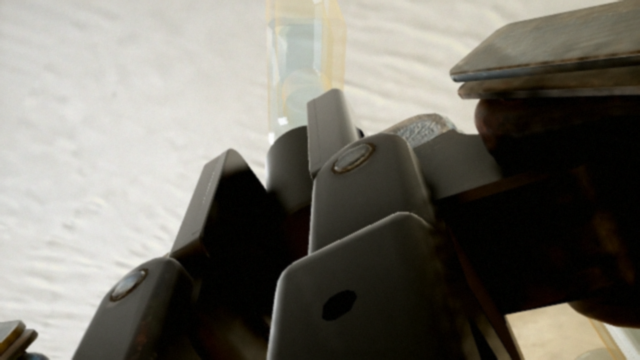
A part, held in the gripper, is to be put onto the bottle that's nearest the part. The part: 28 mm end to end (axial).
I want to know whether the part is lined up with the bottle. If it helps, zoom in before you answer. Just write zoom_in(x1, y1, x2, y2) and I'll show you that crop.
zoom_in(220, 30, 400, 210)
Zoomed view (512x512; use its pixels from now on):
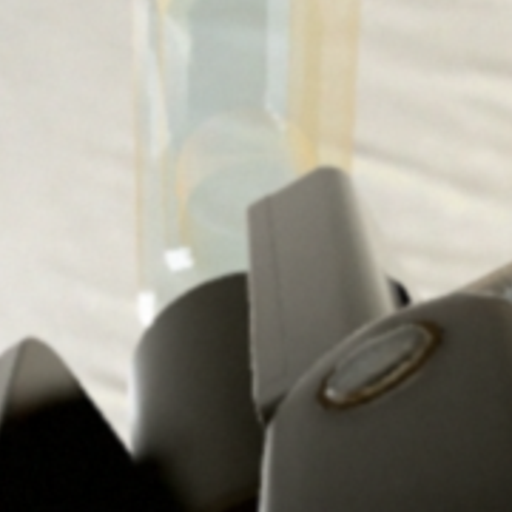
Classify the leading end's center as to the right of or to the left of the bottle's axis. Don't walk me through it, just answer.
left
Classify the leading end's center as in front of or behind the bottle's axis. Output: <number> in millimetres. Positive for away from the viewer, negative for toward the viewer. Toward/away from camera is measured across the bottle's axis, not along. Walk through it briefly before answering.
Leading end at (257, 386), bottle at (254, 229)
Gap along the axis ≈ 19.5 mm
Pushed straight on, it lands at (242, 268)
Its miss has a component of 37.5 px away from the viewer
Scale that way ≈ 10.79 px/mm
Offset = 37.5 / 10.79 = 3.5 mm
=> 3.5
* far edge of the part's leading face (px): (272, 491)
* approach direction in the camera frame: [-0.08, -0.53, 0.84]
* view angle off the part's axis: 31 deg
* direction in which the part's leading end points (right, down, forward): [-0.11, -0.53, 0.84]
